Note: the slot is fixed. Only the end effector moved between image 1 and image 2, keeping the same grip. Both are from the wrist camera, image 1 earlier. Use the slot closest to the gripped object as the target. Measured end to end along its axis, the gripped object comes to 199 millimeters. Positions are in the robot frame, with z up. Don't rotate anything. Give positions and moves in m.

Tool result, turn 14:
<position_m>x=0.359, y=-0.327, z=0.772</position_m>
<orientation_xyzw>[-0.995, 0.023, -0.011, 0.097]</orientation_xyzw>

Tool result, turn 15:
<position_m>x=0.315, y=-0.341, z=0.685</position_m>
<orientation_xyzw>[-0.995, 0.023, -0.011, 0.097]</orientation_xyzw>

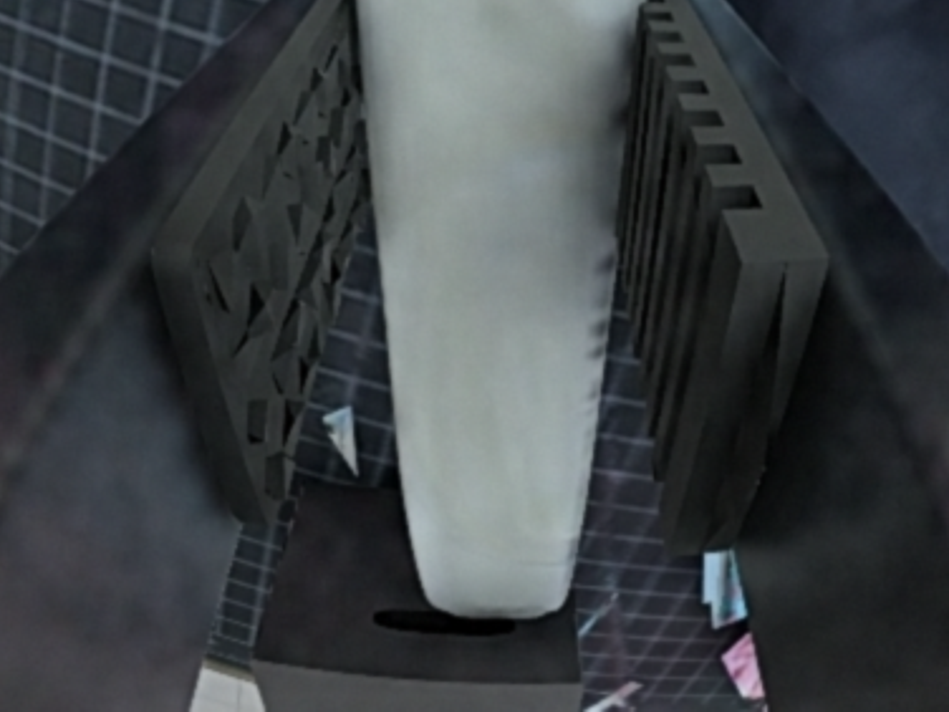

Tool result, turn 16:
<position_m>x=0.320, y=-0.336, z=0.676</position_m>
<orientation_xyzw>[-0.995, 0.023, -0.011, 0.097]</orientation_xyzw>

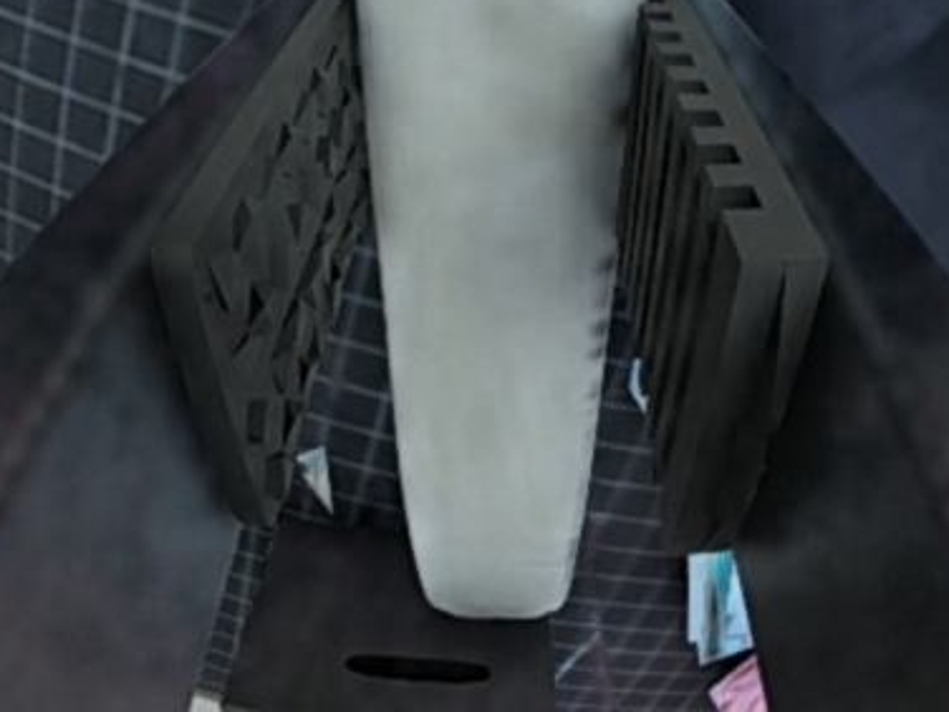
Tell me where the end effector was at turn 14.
x=0.359, y=-0.327, z=0.772
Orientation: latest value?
[-0.995, 0.023, -0.011, 0.097]
